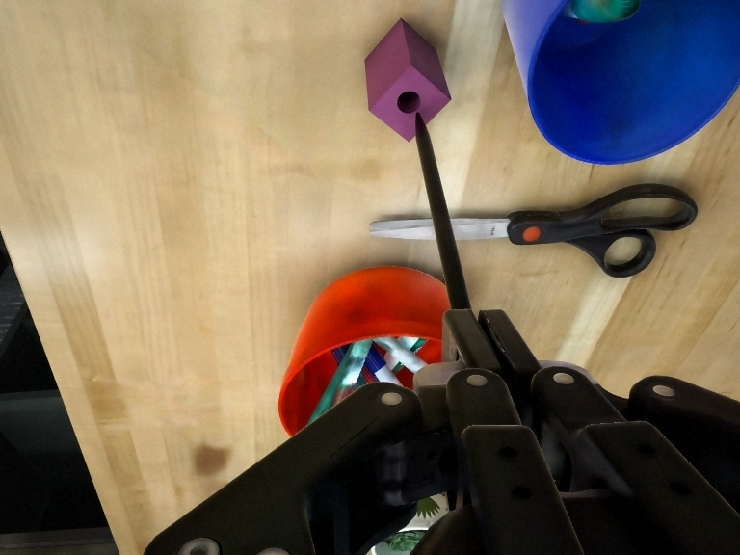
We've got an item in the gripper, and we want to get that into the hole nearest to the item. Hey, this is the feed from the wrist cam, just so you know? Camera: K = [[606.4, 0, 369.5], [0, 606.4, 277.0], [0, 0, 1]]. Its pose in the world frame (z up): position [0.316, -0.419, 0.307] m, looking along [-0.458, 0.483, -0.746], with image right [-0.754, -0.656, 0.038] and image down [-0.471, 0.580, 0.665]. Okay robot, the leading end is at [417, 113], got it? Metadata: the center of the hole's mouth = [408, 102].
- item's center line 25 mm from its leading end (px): [424, 143]
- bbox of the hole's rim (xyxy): [397, 91, 420, 113]
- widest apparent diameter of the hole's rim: 24 px
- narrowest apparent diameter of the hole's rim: 22 px
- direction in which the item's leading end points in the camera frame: [-0.05, -0.68, 0.73]
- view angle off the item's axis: 28.9 deg

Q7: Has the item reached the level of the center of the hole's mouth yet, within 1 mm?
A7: yes
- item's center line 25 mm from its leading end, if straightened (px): [423, 141]
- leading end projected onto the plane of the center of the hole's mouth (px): [417, 113]

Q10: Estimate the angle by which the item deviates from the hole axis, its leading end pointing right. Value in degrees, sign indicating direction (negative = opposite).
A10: -0.3

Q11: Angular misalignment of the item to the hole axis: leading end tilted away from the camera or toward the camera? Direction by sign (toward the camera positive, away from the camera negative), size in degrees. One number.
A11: +1.5

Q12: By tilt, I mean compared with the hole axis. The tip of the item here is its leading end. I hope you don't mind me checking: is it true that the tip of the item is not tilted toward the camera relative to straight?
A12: No

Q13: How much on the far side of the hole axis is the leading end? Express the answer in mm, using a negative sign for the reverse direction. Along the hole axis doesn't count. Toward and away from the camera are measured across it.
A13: +6

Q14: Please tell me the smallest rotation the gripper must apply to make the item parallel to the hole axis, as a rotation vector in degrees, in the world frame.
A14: [1, 1, 0]

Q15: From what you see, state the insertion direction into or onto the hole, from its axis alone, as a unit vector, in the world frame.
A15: [0.00, 0.00, -1.00]
